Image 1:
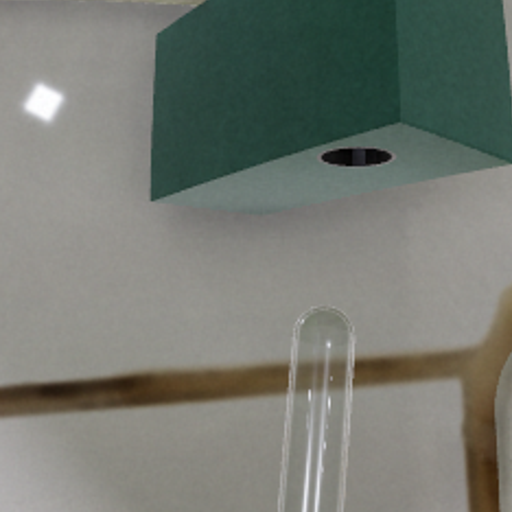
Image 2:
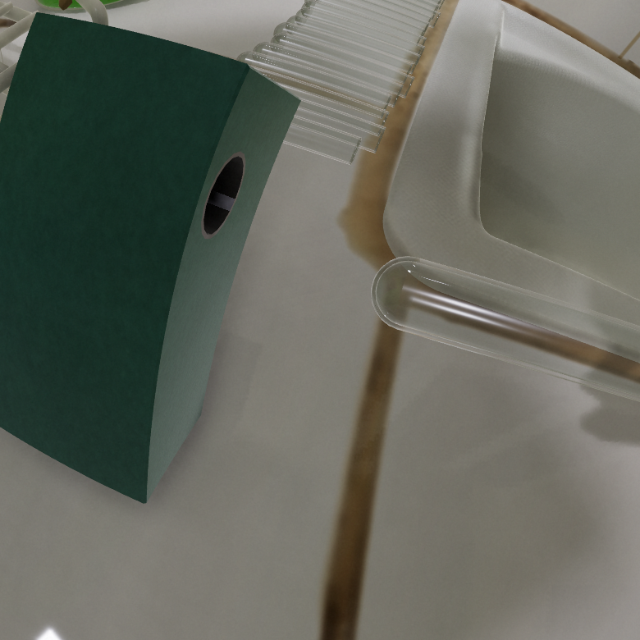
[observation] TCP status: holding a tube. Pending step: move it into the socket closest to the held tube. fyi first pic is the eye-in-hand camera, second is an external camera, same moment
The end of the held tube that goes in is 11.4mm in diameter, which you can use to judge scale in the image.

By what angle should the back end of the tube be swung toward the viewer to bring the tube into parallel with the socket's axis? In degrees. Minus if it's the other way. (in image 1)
-18.2
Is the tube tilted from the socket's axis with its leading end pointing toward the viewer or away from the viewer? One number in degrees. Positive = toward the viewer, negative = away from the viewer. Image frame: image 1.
-18.2
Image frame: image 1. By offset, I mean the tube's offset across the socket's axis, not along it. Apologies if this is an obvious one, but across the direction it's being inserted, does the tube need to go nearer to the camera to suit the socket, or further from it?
further
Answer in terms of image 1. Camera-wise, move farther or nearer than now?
Farther
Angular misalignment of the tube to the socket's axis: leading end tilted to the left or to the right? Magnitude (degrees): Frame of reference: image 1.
right, 4.0°
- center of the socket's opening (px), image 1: (356, 157)
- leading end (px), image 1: (326, 307)
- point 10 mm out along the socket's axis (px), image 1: (357, 207)
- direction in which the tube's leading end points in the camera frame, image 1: [0.08, -0.96, 0.28]
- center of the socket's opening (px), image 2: (224, 195)
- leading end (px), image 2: (373, 283)
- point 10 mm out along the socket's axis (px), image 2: (276, 215)
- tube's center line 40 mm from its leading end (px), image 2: (621, 358)
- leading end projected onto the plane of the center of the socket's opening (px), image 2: (205, 216)
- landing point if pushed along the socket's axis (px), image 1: (324, 155)
